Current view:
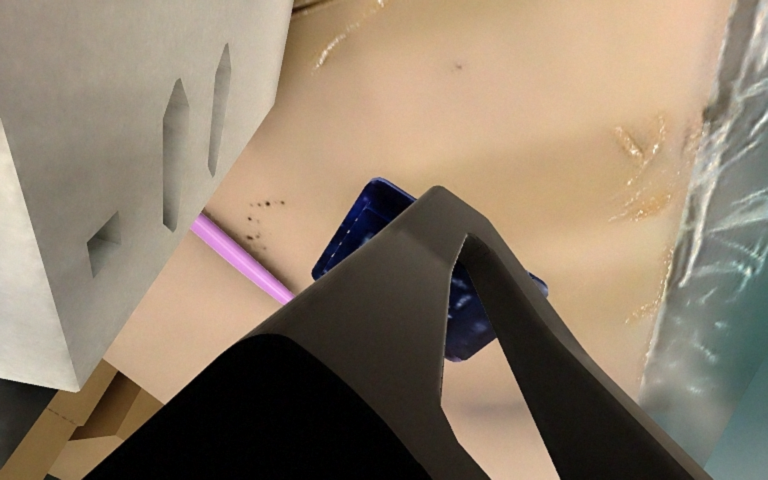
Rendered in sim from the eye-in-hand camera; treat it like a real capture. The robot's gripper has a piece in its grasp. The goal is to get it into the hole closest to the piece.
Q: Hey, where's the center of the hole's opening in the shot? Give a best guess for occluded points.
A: (175, 166)

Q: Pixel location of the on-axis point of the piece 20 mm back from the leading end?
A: (414, 277)

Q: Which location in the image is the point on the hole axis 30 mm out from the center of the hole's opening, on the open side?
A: (322, 212)

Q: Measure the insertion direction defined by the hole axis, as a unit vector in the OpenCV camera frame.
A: [-0.94, -0.29, -0.20]

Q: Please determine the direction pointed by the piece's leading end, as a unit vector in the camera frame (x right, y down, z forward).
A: [-0.84, -0.53, -0.13]

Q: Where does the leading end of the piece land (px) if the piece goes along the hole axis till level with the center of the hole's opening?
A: (171, 179)

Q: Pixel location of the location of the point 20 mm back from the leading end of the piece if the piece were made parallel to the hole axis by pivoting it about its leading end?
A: (422, 256)

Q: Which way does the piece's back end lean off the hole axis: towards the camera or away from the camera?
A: Towards

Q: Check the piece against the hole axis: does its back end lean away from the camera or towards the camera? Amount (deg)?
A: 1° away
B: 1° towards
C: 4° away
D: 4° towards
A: D

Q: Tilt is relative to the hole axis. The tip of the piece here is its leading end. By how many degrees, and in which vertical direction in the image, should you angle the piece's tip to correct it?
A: 15° down

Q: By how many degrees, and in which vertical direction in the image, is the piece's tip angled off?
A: 15° up
